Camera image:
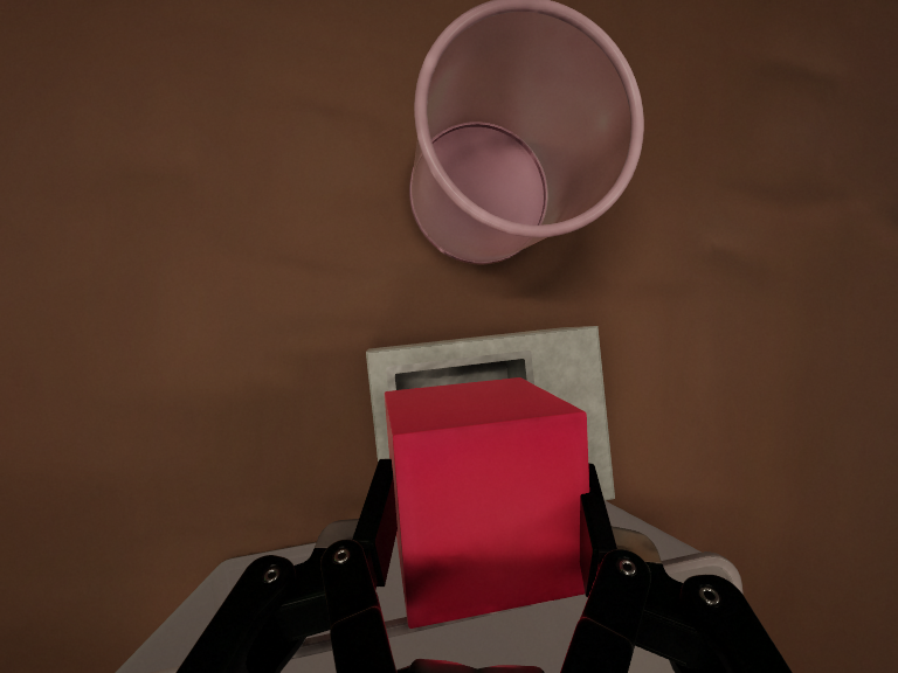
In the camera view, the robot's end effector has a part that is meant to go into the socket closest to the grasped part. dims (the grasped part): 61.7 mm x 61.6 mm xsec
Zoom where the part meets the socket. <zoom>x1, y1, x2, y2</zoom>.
<zoom>310, 290, 650, 630</zoom>
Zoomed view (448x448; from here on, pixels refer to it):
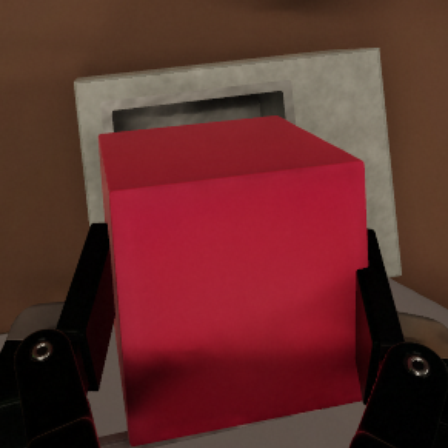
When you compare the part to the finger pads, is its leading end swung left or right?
left
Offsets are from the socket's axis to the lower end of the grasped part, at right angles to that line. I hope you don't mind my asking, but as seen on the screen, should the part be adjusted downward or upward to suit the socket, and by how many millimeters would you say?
Upward, 5.0 mm
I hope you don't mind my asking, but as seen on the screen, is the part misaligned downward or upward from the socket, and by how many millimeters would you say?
Downward, 5.0 mm
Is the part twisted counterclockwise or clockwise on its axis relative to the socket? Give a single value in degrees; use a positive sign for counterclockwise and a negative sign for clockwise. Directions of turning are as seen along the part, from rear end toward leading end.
-1
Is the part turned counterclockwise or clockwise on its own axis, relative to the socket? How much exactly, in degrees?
1 deg clockwise
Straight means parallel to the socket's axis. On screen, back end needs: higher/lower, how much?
Higher, 5°
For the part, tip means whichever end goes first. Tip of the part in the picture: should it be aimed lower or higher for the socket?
lower
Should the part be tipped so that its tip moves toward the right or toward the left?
Its tip should move toward the right.
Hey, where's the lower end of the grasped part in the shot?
[196, 213]
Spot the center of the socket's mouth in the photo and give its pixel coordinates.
[208, 187]
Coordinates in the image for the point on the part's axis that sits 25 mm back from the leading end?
[213, 241]
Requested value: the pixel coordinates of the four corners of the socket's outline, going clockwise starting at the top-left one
[111, 110], [282, 90], [300, 259], [130, 287]
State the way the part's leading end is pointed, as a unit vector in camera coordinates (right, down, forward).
[-0.18, -0.09, 0.98]
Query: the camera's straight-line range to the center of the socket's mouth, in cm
22.3 cm
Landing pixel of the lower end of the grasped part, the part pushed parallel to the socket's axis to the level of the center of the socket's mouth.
[188, 201]
